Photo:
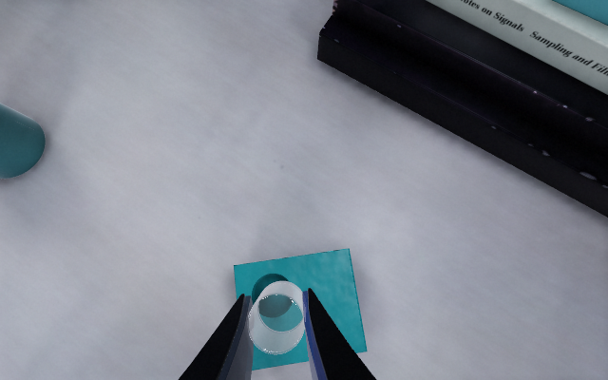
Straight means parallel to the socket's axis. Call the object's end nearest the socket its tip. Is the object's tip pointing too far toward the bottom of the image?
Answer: No
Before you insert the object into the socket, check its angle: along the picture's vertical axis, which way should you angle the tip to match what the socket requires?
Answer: Down
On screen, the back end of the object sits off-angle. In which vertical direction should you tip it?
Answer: Up
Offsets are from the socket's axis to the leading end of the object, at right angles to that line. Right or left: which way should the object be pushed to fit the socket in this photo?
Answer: It should be pushed to the left.
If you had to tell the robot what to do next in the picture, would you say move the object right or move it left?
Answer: I'd say move it left.
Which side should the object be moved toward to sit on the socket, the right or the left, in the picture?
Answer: left
